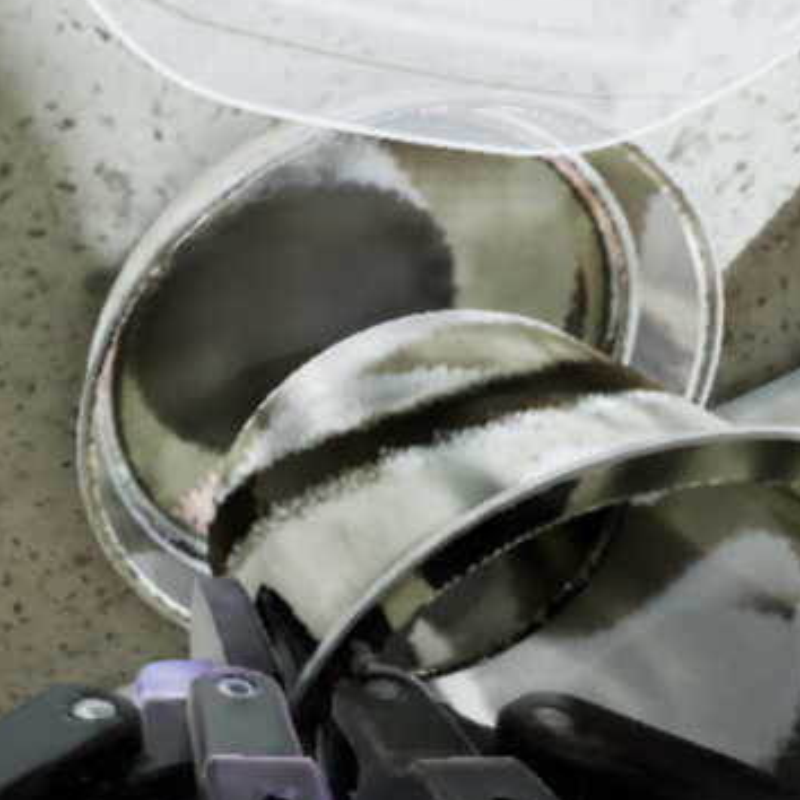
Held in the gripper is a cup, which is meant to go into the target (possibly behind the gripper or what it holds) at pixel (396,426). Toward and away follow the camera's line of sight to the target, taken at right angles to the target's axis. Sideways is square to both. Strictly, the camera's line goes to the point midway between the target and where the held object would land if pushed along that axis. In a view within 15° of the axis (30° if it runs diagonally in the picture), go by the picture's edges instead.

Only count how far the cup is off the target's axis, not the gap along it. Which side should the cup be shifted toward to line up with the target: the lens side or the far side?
the lens side

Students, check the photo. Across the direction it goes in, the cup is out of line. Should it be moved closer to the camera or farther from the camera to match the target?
Closer

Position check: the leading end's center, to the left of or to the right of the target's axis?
Left

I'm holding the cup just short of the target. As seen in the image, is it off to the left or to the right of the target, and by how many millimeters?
To the left, 6 mm

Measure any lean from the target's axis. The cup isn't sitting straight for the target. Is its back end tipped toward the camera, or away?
Toward

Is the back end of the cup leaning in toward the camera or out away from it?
toward
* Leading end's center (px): (416, 509)
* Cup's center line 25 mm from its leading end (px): (469, 575)
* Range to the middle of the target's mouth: 22.0 cm
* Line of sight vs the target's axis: 40°
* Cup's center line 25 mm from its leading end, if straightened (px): (472, 590)
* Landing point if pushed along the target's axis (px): (391, 472)
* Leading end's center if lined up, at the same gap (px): (423, 461)
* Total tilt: 8°
